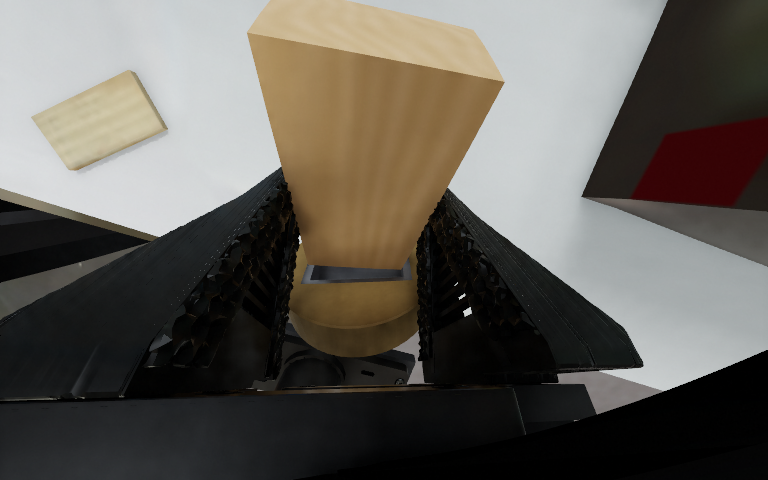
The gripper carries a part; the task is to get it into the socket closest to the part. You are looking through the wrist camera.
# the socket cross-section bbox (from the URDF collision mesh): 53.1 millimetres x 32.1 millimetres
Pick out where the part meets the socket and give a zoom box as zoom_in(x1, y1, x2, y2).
zoom_in(130, 0, 540, 410)
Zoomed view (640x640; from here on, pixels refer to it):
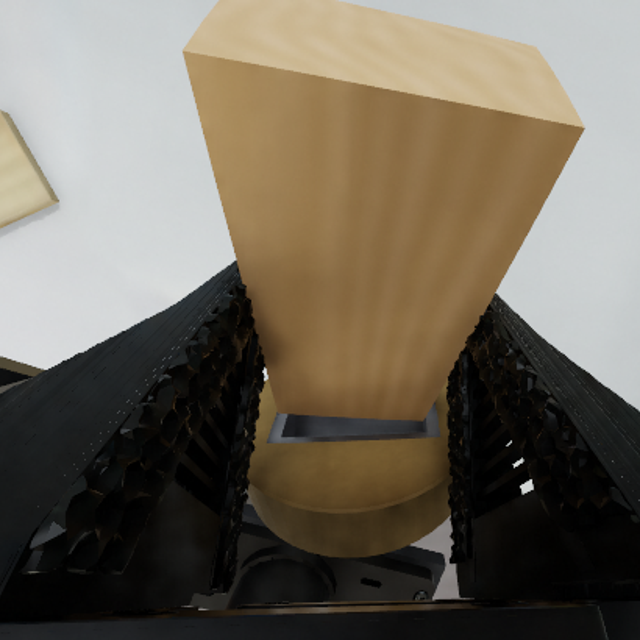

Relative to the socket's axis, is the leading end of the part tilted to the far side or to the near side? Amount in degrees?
25 degrees to the far side

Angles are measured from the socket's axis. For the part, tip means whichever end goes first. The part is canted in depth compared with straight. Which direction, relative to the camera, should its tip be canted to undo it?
Toward the camera

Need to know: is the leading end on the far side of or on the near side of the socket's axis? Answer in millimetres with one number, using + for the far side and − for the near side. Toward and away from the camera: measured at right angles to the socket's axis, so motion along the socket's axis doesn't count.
+0.1

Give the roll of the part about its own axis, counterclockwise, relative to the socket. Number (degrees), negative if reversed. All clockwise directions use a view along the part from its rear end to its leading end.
+1

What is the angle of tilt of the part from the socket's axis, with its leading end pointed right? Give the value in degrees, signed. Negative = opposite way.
-7

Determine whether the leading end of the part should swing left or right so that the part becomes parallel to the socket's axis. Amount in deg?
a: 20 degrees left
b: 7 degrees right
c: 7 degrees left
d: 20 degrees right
b

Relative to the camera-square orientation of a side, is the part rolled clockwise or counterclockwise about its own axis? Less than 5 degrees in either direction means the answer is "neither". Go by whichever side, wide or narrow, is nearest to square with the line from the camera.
neither
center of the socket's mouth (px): (357,406)
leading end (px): (354,381)
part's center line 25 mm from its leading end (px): (359,341)
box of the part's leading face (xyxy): [277, 343, 423, 421]
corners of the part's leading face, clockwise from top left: (290,343), (419,353), (423,421), (277,414)
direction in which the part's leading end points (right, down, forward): [-0.16, 0.52, 0.84]
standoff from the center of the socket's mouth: 12.3 mm
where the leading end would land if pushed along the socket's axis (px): (357,406)
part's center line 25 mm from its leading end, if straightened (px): (348,321)
